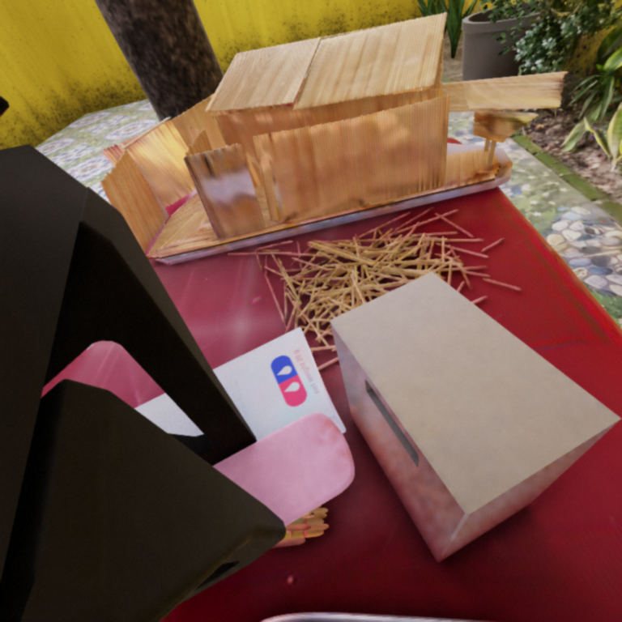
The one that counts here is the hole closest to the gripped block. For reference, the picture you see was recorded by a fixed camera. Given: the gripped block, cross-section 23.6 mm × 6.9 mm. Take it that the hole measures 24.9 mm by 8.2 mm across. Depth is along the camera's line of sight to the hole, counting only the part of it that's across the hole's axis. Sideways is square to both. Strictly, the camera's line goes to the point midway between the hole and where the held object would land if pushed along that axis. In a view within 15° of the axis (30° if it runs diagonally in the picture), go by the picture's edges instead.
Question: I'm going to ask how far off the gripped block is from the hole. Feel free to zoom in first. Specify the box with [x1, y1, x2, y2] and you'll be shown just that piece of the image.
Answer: [240, 310, 500, 570]
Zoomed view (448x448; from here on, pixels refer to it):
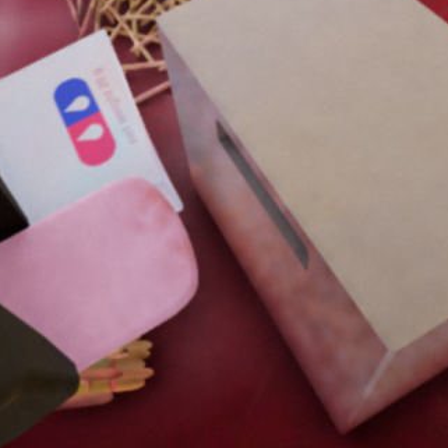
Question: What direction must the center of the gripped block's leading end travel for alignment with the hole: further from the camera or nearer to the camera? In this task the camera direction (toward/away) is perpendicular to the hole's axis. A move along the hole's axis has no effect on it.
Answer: Nearer
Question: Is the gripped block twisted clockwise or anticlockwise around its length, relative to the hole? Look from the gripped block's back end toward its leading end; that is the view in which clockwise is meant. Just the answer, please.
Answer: Clockwise
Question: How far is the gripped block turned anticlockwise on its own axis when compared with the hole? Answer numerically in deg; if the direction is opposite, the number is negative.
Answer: -14.2
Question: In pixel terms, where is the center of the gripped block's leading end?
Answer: [181, 222]
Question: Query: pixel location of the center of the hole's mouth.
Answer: [257, 188]
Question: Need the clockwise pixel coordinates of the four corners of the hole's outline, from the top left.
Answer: [214, 115], [309, 251], [307, 272], [218, 140]
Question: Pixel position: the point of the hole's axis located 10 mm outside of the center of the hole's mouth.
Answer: [202, 219]
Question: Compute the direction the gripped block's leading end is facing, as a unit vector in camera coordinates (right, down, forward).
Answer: [0.89, -0.44, 0.14]
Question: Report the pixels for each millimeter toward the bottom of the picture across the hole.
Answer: 6.9
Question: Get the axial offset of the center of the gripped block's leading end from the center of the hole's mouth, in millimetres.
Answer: 11.9 mm
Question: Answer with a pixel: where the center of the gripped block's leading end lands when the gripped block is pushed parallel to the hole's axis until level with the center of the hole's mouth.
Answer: [239, 191]
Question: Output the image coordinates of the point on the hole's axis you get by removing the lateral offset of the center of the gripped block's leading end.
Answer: [191, 224]
